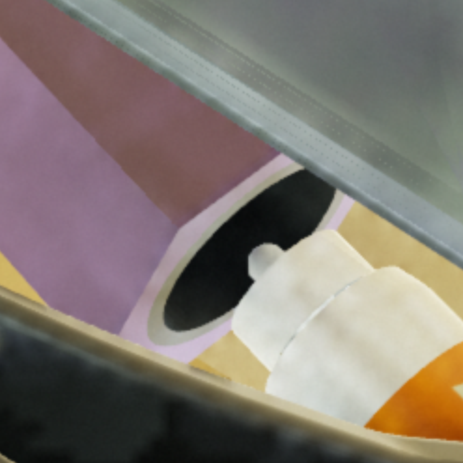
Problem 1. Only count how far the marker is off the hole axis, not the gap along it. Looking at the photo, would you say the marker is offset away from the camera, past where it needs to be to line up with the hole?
No
